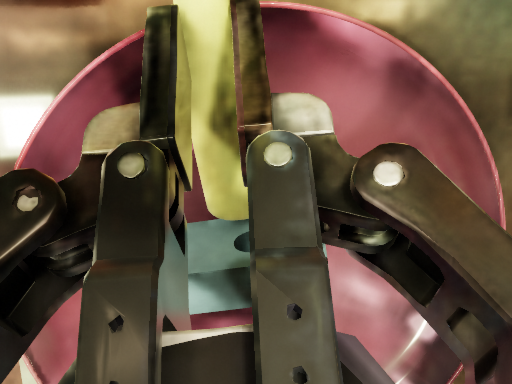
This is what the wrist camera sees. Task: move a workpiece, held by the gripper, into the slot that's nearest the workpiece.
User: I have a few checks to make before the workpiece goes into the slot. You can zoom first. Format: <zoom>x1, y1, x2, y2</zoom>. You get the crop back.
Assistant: <zoom>140, 60, 400, 320</zoom>
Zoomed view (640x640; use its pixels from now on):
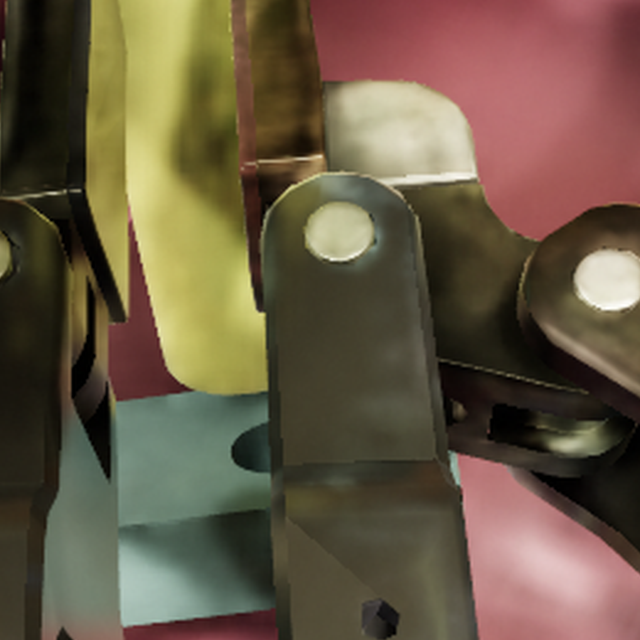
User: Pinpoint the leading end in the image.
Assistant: (245, 385)
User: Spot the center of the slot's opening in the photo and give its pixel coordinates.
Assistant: (308, 441)
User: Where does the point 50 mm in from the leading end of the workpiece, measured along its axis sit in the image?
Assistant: (197, 112)
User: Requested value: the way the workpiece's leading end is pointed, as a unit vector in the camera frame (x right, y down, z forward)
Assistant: [0.08, 0.63, 0.77]
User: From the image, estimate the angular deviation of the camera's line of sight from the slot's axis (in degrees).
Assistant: 38 degrees
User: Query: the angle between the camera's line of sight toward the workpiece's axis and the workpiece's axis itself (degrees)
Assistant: 37 degrees
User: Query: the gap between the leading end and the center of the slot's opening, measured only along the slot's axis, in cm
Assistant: 0.30 cm
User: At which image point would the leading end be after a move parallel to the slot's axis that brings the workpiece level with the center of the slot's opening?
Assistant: (249, 399)
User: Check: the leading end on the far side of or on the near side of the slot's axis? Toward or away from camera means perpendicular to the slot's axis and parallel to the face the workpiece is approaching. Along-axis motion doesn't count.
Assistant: Far side
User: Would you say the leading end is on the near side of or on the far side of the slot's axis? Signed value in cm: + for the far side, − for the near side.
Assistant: 0.98
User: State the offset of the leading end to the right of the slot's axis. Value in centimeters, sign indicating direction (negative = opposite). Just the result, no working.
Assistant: -0.64
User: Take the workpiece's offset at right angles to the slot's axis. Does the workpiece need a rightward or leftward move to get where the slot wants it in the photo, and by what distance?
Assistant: Rightward, 6.4 mm
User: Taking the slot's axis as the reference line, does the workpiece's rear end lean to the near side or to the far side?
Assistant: Near side
